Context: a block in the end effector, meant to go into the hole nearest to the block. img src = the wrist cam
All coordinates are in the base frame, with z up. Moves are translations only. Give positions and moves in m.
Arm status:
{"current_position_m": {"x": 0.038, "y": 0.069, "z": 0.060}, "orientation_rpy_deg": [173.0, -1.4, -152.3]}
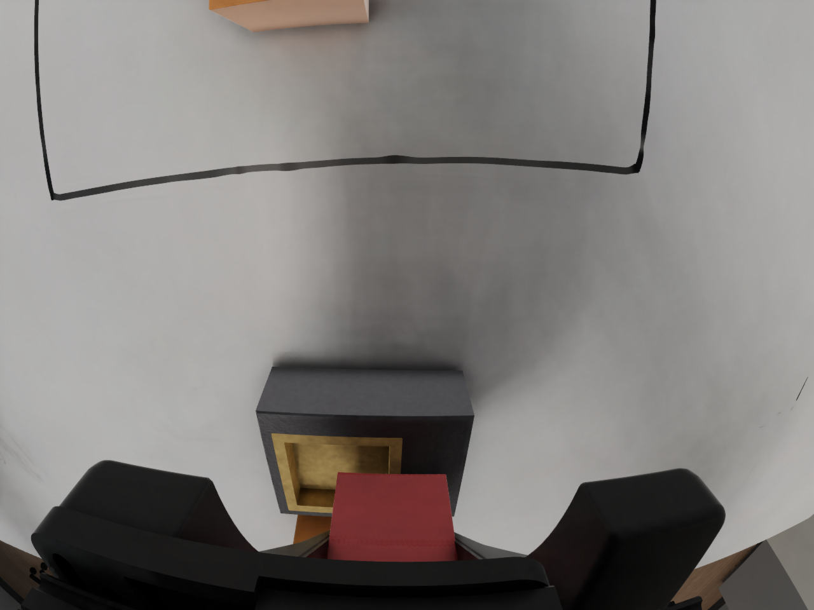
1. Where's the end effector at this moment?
{"x": 0.038, "y": 0.069, "z": 0.060}
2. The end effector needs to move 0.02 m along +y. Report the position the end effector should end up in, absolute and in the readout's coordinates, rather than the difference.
{"x": 0.038, "y": 0.089, "z": 0.060}
